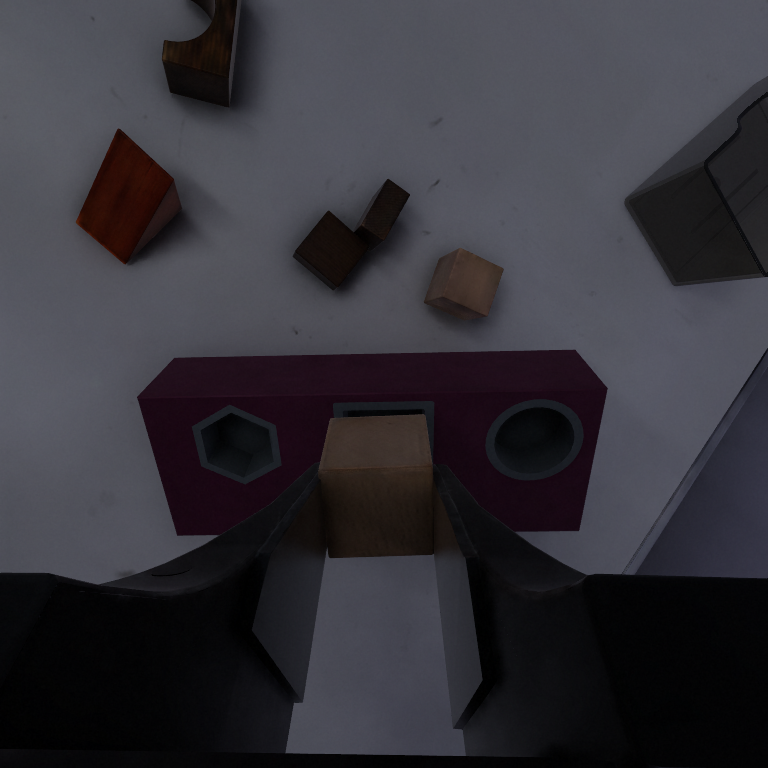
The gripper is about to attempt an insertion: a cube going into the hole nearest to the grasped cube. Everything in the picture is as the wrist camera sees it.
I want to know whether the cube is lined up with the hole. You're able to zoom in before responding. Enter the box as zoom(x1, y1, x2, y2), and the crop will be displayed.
zoom(180, 280, 510, 610)
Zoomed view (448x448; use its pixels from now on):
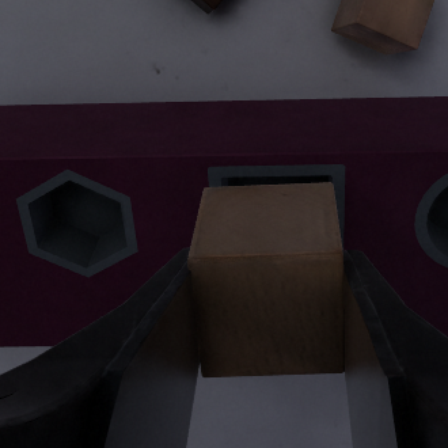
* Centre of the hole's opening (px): (278, 222)
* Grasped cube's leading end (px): (271, 238)
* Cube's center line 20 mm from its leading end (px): (270, 288)
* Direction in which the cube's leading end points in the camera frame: [0.01, -0.41, 0.91]
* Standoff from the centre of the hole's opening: 29.6 mm
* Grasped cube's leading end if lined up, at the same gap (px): (276, 288)
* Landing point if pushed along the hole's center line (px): (273, 176)
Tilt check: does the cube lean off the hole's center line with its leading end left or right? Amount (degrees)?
0°
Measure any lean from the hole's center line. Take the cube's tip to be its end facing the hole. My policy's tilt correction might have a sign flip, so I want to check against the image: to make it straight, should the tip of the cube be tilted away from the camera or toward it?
The tip should be tilted toward the camera.
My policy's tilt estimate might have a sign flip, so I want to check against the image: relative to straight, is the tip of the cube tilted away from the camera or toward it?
The tip is tilted away from the camera.
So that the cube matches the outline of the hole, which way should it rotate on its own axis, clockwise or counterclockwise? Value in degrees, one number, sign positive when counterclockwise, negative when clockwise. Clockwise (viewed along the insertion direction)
-1
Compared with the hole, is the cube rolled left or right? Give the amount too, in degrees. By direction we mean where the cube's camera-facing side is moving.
1° left
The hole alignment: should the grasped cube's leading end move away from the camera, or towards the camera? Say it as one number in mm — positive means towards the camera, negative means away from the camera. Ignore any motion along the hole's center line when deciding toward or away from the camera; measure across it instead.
-15.3
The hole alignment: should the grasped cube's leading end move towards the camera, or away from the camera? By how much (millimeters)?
15.3 mm away
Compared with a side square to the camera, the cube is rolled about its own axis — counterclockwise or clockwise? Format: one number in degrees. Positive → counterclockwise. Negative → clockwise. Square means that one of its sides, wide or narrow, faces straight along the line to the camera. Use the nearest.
5
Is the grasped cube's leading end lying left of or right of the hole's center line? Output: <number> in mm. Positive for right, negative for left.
-1.6
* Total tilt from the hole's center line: 3°
